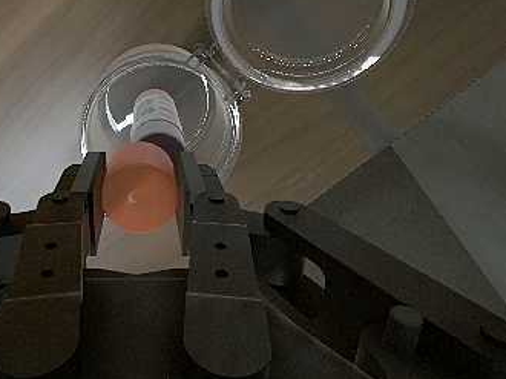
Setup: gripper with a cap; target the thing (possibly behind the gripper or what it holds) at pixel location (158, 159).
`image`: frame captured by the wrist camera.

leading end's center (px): [140, 173]
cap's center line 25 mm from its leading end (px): [139, 200]
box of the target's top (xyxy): [129, 131, 188, 186]
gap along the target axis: 12 mm
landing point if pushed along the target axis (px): [140, 163]
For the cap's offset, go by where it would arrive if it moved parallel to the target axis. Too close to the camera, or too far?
Too far.
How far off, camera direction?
2 mm too far from the camera.
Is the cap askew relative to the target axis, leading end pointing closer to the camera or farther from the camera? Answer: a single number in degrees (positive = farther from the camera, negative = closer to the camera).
0
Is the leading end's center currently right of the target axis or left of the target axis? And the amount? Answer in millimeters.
left, 8 mm
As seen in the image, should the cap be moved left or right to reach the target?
Right
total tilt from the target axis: 0°
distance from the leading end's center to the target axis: 8 mm
